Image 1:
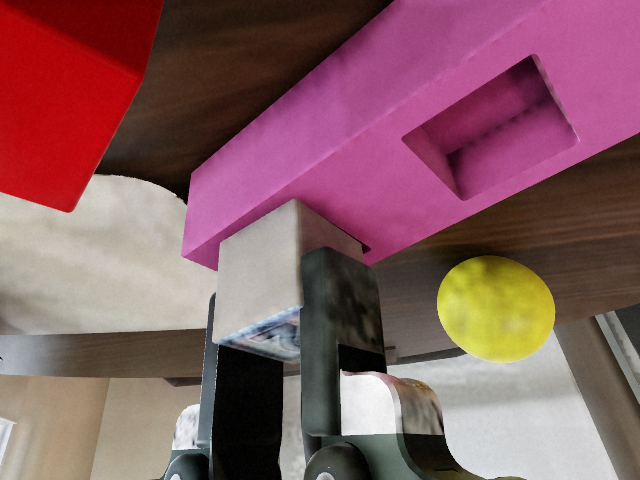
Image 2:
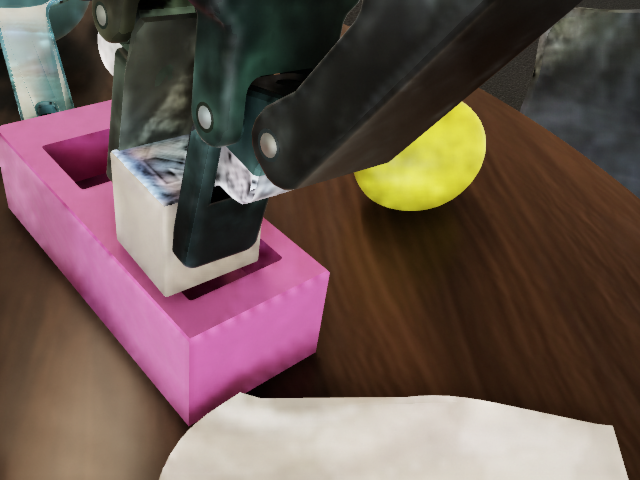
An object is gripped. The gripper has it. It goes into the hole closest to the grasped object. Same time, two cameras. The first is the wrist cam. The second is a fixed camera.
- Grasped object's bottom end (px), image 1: [292, 242]
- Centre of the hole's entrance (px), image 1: [301, 250]
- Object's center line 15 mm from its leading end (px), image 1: [295, 290]
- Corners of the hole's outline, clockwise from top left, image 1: [226, 251], [300, 202], [372, 249], [301, 286]
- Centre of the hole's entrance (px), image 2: [208, 249]
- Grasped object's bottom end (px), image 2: [187, 250]
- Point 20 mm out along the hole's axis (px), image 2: [210, 189]
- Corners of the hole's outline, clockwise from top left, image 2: [131, 240], [223, 206], [284, 258], [190, 301]
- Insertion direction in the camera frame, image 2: [-0.12, 0.78, 0.61]
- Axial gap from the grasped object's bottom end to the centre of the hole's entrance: 0.8 mm
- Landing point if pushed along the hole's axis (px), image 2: [187, 253]
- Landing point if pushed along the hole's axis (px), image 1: [292, 239]
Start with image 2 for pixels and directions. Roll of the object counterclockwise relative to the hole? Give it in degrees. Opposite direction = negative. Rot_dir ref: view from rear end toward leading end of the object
-2
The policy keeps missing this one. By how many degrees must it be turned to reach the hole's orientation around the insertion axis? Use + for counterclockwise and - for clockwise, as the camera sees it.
2°
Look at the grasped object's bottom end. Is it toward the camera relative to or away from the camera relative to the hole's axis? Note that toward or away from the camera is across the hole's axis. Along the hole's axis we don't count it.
Toward
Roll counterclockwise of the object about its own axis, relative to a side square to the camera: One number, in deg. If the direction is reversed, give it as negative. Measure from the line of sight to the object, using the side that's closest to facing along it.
32
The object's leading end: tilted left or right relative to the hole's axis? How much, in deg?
Left, 1°
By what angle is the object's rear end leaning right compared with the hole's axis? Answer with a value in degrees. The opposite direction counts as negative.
1
